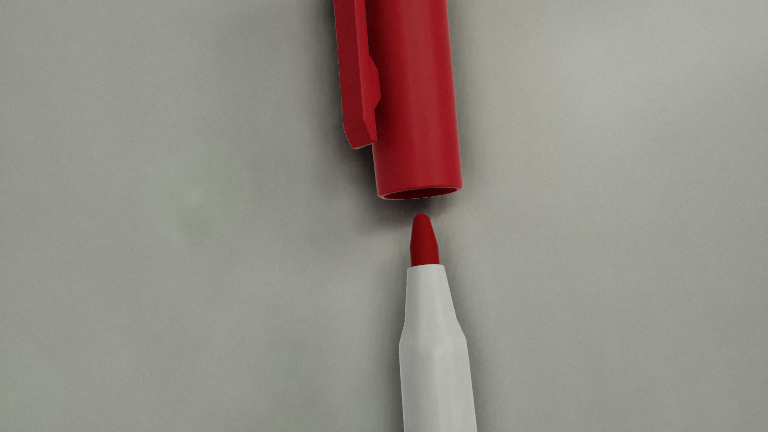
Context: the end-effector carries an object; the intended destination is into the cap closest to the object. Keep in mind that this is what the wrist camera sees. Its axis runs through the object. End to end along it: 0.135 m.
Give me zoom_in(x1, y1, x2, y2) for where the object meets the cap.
zoom_in(240, 100, 570, 430)
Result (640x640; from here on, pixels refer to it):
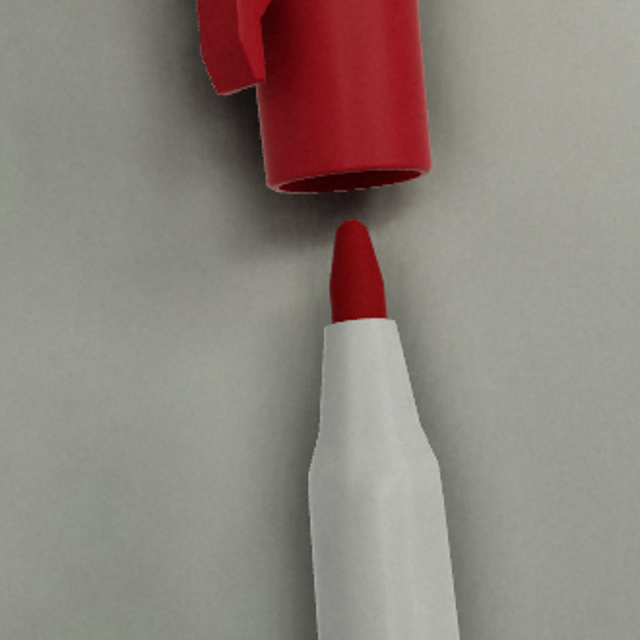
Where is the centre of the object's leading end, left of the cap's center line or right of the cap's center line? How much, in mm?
0 mm
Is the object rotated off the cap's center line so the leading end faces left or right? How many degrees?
Right, 1°
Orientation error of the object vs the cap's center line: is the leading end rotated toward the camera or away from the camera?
Away
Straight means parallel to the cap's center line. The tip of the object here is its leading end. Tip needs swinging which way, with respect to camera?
Toward the camera.
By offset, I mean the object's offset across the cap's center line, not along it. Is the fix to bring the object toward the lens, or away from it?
Away from the lens, 6 mm.
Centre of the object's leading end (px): x=350, y=219
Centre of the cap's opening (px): x=350, y=181
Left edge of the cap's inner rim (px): x=278, y=188
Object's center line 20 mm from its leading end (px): x=380, y=546
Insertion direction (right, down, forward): [-0.10, -0.99, 0.10]
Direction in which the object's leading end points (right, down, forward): [-0.08, -0.97, 0.22]
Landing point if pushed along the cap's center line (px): x=345, y=170
